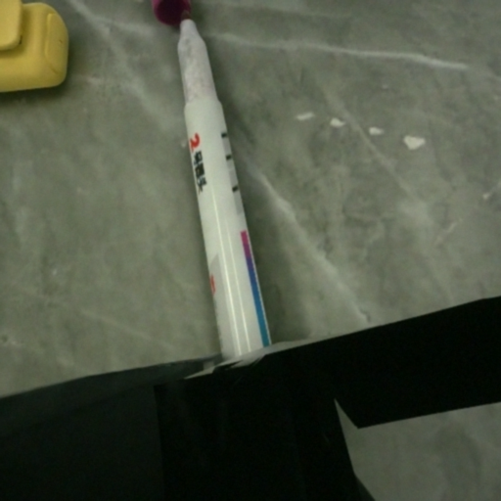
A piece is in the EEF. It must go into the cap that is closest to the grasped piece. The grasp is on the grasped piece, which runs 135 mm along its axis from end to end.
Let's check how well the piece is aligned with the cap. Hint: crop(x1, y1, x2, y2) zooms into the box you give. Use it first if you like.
crop(110, 0, 240, 130)
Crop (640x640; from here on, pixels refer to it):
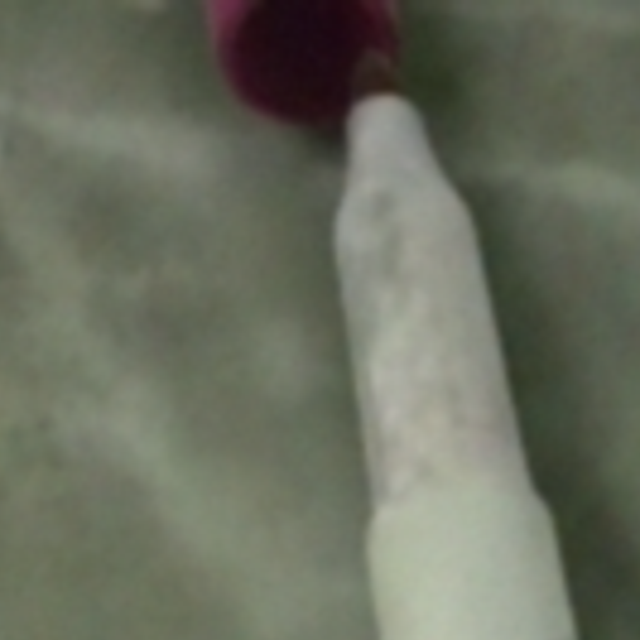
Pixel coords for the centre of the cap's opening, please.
[310, 56]
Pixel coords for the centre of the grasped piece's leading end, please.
[371, 58]
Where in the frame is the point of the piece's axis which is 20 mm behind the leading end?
[419, 318]
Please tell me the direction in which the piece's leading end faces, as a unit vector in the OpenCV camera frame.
[-0.19, -0.93, 0.31]
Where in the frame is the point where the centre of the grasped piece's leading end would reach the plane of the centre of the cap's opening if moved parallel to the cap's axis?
[369, 45]
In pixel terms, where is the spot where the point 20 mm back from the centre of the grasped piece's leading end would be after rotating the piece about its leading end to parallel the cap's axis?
[431, 355]
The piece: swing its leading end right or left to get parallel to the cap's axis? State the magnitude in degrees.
1 deg left
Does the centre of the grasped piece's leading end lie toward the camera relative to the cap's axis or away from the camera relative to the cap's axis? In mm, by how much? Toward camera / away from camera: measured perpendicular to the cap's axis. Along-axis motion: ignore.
0.1 mm toward
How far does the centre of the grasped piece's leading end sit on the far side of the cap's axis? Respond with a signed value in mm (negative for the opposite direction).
-0.1
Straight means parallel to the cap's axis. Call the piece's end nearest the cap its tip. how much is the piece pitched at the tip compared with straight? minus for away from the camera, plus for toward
-8°
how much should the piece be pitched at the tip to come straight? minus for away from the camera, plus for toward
+8°
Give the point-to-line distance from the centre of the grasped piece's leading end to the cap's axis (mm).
3.5
